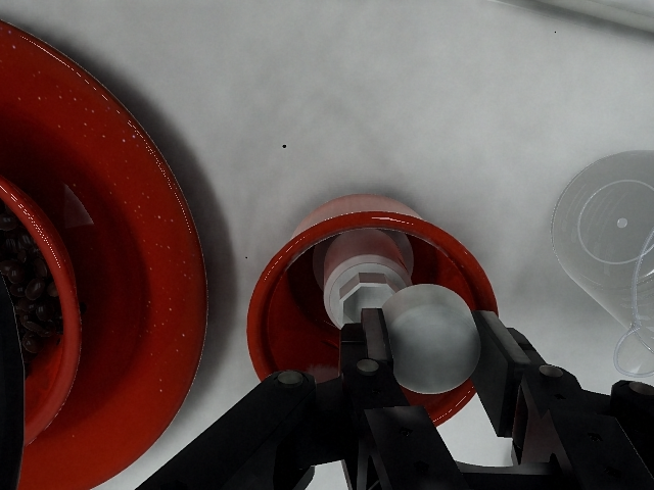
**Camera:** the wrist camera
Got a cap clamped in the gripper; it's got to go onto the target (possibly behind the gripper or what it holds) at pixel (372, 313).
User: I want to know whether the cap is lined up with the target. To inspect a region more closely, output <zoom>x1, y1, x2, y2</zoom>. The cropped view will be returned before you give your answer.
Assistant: <zoom>330, 190, 590, 450</zoom>
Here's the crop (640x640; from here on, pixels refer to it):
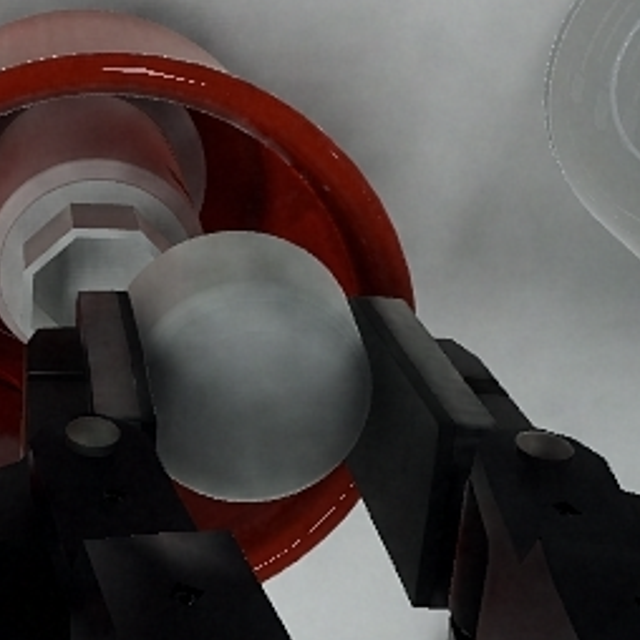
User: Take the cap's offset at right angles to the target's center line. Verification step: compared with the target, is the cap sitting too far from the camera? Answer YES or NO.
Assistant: NO
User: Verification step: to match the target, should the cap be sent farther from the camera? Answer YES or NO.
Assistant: YES
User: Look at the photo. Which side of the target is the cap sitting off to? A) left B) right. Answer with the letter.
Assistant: B
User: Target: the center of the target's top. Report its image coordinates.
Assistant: (103, 304)
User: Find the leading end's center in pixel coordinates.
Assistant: (231, 344)
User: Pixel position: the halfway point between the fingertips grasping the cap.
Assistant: (227, 362)
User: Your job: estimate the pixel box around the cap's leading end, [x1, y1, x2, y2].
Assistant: [109, 231, 353, 452]
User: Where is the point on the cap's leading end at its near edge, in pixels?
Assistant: (202, 235)
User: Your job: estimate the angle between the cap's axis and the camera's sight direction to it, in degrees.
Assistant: 27°
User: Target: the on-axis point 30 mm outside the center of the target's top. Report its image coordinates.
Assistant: (119, 393)
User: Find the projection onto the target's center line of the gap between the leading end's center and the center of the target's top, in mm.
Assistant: 28 mm
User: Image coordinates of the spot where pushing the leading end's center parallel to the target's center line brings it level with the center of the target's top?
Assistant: (201, 267)
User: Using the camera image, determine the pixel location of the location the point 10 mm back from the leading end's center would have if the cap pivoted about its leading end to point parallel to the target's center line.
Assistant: (244, 378)
